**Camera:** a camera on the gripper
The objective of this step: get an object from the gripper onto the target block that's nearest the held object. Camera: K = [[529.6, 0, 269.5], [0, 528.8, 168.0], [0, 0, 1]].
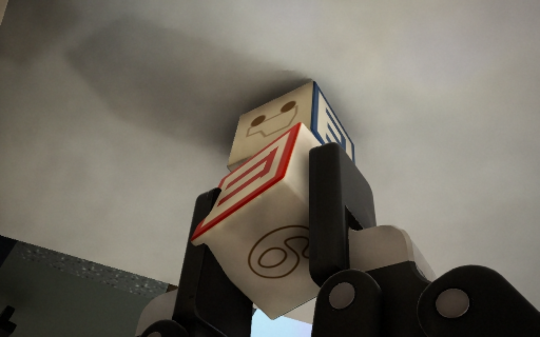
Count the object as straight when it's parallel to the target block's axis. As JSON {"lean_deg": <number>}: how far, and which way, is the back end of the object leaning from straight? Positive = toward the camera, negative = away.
{"lean_deg": 8}

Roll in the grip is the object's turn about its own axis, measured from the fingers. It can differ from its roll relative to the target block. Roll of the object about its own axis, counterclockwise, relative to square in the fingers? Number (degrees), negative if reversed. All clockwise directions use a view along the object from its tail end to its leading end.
+13

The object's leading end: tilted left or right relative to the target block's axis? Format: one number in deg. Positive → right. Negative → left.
+5

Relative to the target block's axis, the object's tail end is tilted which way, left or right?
left

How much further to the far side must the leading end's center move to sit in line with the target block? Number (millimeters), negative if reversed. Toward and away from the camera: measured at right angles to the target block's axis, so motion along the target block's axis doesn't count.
+9

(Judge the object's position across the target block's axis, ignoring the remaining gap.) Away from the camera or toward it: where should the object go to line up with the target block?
Away from it

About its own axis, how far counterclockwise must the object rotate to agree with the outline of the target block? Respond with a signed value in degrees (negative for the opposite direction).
-12

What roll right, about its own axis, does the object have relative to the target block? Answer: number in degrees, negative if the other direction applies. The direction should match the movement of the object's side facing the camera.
-12

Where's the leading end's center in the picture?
[294, 189]

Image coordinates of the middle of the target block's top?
[292, 183]

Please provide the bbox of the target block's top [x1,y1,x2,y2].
[224, 128, 358, 231]

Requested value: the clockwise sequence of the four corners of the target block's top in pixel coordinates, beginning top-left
[224, 166], [312, 128], [358, 200], [275, 231]

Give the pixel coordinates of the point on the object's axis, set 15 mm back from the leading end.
[286, 219]

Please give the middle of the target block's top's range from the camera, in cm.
16.3 cm

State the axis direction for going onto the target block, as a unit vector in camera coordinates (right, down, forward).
[0.10, -0.61, 0.79]

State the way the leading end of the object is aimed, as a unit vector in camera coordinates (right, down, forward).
[0.18, -0.47, 0.86]

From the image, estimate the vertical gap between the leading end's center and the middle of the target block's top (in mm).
13

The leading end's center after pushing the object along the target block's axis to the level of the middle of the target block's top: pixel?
[297, 161]
